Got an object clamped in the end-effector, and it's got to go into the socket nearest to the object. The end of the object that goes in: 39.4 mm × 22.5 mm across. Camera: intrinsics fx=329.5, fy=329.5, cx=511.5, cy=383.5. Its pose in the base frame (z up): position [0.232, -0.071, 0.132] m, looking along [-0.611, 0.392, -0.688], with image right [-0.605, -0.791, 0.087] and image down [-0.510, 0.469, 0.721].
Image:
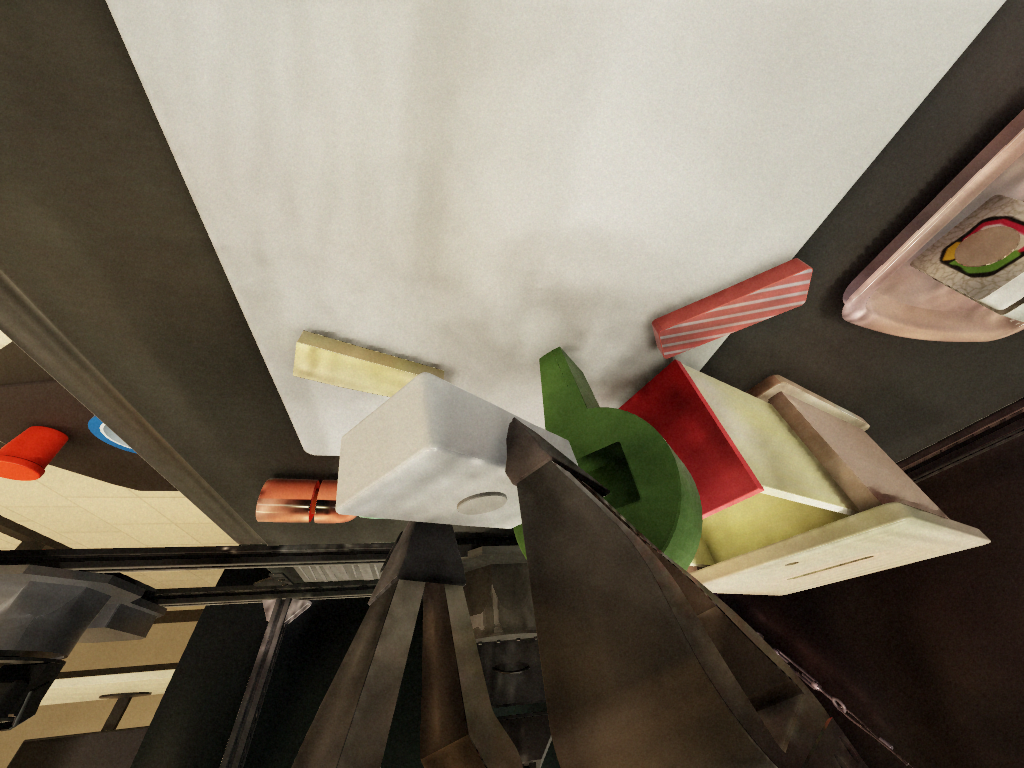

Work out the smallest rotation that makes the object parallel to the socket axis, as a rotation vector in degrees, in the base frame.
[0, 10, -1]
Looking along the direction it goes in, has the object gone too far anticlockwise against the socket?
Yes
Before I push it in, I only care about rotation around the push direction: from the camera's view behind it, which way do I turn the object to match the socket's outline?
Clockwise
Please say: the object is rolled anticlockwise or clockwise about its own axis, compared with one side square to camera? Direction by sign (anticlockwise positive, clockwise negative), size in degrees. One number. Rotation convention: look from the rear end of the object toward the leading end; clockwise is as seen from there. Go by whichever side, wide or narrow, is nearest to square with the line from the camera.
35.2
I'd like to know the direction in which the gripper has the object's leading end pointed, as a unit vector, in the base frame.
[-0.98, -0.02, -0.18]
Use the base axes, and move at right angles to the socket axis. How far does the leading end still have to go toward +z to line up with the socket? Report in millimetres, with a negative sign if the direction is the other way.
0
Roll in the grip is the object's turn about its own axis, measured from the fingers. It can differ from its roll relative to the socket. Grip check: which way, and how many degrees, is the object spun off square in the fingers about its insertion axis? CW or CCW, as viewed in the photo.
CW 9.8°
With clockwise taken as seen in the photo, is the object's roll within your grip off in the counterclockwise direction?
No
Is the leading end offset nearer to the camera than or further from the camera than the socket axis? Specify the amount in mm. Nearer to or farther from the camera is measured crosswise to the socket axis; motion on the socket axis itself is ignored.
further, 8 mm
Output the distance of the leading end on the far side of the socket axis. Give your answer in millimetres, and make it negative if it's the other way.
8
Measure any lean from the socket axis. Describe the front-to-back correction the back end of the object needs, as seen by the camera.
Leaning away from the camera
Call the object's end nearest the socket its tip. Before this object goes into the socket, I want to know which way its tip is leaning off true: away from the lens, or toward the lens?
Away from the lens
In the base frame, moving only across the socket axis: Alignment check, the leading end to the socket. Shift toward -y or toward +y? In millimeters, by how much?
-y, 12 mm
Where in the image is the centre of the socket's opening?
(582, 487)
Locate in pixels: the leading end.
(540, 485)
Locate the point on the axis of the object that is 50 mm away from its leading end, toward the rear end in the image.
(452, 462)
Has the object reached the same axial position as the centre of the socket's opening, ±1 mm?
no
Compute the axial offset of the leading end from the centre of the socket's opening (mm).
15 mm
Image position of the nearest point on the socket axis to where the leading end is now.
(564, 475)
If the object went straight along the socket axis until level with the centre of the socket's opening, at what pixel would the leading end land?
(558, 495)
